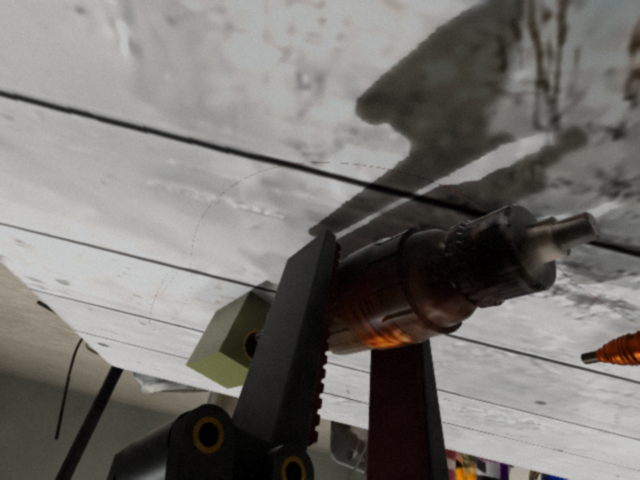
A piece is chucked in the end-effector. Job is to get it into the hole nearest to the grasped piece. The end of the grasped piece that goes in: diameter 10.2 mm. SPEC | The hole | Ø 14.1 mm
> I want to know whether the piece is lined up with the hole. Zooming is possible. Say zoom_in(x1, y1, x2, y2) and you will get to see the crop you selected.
zoom_in(200, 270, 300, 370)
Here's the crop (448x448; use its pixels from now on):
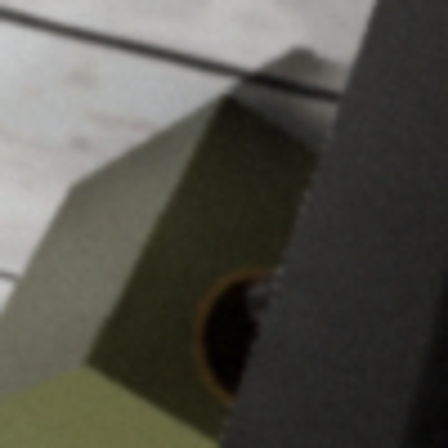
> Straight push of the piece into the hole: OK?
No. Tilt the piece's rear end 3 degrees toward the viewer, pivoting on its leading end. Shift the piece 3.8 mm toward the bottom of the picture. Then slide it straight in.
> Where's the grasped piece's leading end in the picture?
(266, 301)
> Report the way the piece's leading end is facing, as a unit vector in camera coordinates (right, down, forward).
[-0.62, 0.34, 0.71]
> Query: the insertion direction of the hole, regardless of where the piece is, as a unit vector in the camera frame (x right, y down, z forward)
[-0.57, 0.36, 0.74]
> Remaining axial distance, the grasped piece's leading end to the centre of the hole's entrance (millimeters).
4.6 mm
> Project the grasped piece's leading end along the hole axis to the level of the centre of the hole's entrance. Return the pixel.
(247, 308)
